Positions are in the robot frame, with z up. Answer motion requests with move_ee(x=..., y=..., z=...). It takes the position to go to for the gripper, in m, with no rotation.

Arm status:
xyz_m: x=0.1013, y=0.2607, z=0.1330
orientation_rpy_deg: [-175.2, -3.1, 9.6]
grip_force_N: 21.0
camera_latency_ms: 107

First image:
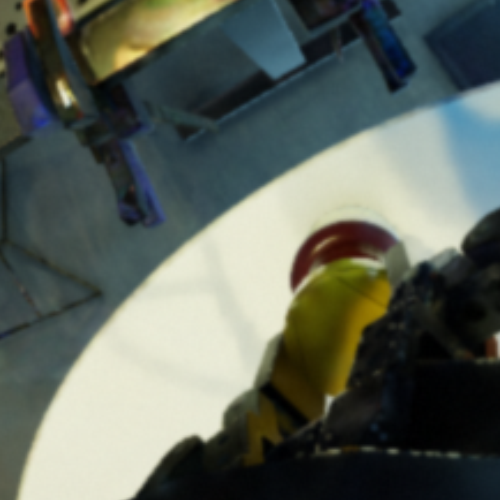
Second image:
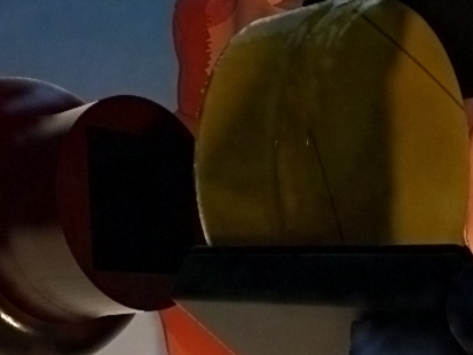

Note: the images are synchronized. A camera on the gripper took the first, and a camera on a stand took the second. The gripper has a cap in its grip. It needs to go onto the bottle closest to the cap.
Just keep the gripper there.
move_ee(x=0.1013, y=0.2607, z=0.1330)

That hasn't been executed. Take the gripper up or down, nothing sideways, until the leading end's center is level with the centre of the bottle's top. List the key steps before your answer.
Now at x=0.1013, y=0.2607, z=0.1330
Move by x=0.0000, y=0.0000, z=-0.0301
x: 0.1013 + 0.0000 = 0.1013
y: 0.2607 + 0.0000 = 0.2607
z: 0.1330 - 0.0301 = 0.1029
Final answer: move_ee(x=0.1013, y=0.2607, z=0.1029)
